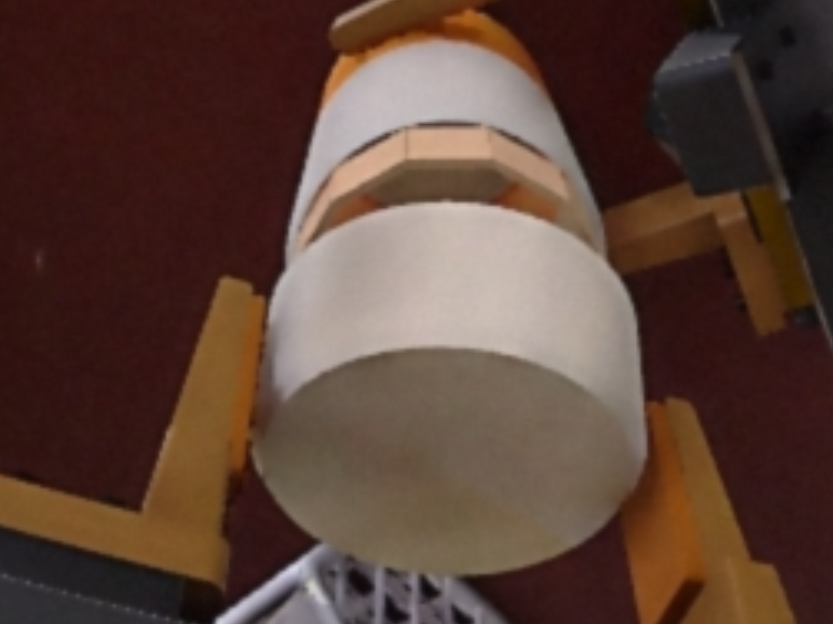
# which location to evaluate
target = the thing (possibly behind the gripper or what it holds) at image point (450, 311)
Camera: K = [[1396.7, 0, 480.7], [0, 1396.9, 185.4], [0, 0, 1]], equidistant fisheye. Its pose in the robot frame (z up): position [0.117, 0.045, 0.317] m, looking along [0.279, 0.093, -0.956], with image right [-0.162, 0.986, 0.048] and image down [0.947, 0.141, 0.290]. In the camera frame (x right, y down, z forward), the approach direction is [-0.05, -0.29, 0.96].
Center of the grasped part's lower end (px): [452, 341]
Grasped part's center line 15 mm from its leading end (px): [448, 423]
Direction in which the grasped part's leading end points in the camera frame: [0.02, -0.65, 0.76]
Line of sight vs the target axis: 22°
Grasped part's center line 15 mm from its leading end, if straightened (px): [455, 386]
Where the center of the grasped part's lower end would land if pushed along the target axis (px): [449, 311]

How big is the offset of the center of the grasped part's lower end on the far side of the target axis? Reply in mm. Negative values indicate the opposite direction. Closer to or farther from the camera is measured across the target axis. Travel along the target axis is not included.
0.0

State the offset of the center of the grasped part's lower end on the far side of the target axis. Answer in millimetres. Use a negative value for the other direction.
0.0

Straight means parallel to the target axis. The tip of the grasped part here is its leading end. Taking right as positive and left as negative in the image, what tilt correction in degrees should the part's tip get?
-5°

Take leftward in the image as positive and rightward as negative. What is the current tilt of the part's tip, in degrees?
-5°

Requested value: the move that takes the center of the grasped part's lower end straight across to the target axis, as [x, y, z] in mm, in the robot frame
[0.0, 0.0, 0.0]

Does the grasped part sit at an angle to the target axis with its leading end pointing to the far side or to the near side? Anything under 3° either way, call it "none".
Near side

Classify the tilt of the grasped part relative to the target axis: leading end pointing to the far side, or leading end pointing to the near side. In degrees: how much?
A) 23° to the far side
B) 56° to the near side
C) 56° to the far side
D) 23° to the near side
D

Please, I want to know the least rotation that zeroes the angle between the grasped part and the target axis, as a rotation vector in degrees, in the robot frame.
[0, -24, 0]
